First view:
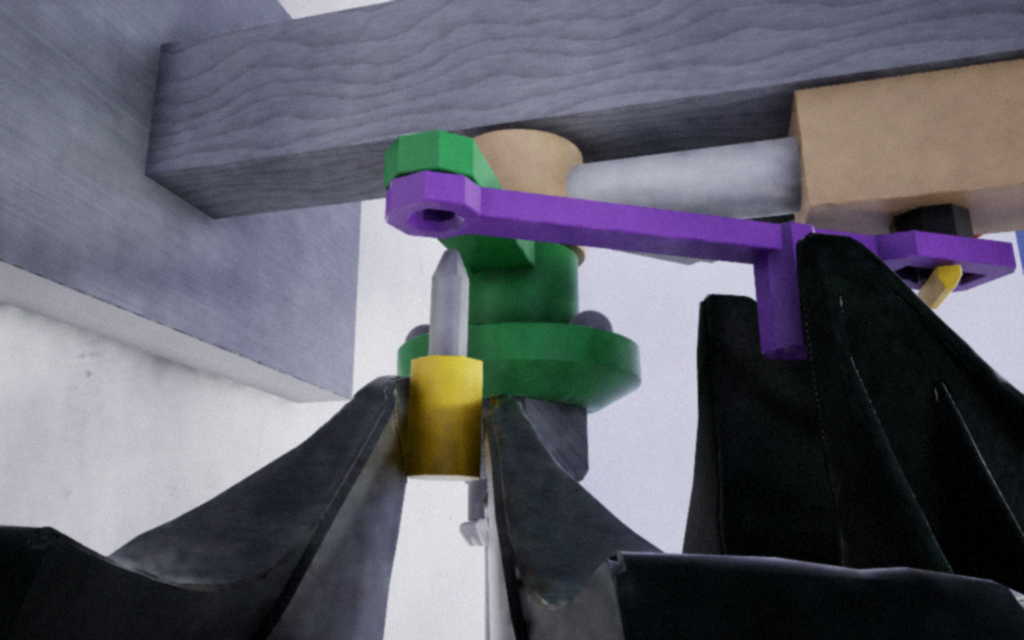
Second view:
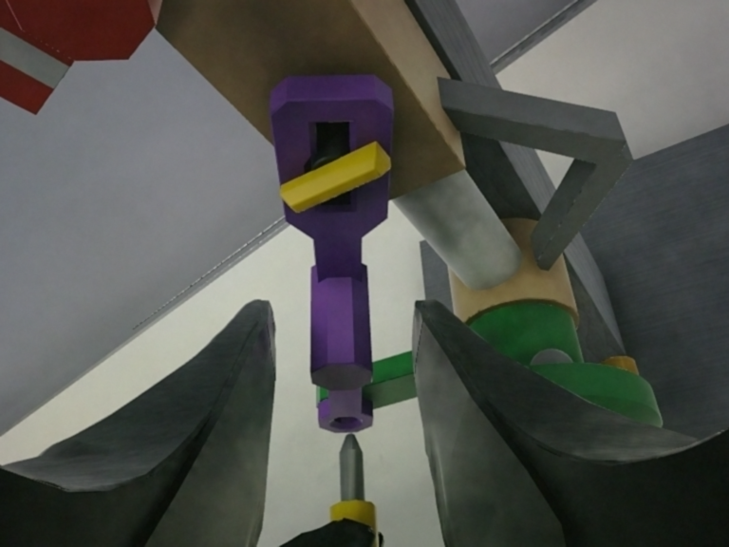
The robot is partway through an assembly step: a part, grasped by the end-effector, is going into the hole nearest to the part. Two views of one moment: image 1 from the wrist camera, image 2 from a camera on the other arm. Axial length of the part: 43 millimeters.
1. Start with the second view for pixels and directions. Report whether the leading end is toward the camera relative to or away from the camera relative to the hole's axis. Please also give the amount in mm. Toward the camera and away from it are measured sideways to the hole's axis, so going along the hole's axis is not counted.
toward, 3.7 mm
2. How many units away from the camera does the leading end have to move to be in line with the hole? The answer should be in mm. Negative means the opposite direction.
3.7
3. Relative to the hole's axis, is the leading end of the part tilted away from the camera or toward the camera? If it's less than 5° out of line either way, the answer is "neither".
neither
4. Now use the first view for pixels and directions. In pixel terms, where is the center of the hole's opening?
(434, 220)
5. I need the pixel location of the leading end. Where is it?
(451, 250)
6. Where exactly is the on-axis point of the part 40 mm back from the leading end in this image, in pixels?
(444, 461)
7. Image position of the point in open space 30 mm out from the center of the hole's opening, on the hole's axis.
(431, 374)
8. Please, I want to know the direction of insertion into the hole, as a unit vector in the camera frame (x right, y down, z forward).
[0.00, -0.96, 0.26]
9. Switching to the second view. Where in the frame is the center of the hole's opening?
(345, 422)
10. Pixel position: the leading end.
(350, 434)
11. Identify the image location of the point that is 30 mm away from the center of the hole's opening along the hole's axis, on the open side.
(349, 518)
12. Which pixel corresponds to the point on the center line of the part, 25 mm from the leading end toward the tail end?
(353, 516)
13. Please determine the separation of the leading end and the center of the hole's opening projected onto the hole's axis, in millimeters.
5.4 mm
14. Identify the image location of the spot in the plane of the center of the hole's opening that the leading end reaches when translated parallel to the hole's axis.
(349, 418)
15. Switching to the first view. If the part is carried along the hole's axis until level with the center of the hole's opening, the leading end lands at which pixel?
(452, 224)
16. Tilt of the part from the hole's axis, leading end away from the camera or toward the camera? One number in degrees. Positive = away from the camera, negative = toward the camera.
0.3
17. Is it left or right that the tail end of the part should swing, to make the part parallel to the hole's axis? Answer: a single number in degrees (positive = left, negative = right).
-1.1
